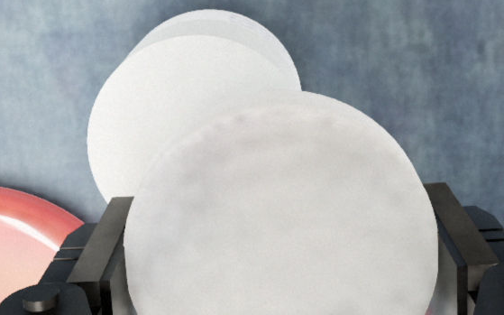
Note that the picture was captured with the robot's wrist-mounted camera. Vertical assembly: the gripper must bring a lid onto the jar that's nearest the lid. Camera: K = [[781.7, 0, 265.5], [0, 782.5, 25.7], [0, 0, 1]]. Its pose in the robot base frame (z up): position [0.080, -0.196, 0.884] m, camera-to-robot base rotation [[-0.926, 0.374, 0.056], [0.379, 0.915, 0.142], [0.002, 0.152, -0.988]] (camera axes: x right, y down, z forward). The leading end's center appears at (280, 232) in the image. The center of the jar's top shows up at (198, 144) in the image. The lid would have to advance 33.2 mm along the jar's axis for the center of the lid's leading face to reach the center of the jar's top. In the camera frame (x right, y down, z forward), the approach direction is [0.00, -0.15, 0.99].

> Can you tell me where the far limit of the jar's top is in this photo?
(188, 250)
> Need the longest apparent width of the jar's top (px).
224
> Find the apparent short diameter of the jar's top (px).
213
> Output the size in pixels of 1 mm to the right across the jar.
4.6
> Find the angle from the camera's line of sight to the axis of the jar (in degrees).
18.0
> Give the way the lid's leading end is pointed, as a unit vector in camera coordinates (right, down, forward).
[0.00, -0.18, 0.98]
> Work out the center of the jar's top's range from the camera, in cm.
17.2 cm
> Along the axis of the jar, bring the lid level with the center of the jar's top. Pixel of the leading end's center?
(277, 169)
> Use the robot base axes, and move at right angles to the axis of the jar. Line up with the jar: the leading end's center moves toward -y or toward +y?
-y
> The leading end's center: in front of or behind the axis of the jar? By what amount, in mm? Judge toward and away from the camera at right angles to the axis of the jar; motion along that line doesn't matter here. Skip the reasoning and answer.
3.7 mm behind
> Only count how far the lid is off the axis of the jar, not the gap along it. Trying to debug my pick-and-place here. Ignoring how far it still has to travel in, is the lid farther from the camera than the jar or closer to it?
Farther
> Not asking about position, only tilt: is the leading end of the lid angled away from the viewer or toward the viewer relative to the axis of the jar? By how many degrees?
1.5° toward
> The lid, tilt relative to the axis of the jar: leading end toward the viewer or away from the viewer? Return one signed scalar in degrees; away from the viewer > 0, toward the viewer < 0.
-1.5
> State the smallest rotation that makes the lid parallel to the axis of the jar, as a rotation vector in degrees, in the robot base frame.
[1, -1, 0]
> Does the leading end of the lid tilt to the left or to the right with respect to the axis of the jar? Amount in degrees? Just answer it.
0.0°
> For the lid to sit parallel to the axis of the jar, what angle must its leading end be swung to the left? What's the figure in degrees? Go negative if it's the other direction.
0.0
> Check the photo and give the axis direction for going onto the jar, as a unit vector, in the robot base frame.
[0.00, 0.00, -1.00]
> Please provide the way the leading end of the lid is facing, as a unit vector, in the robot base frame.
[-0.01, -0.02, -1.00]
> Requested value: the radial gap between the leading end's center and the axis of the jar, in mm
18.0
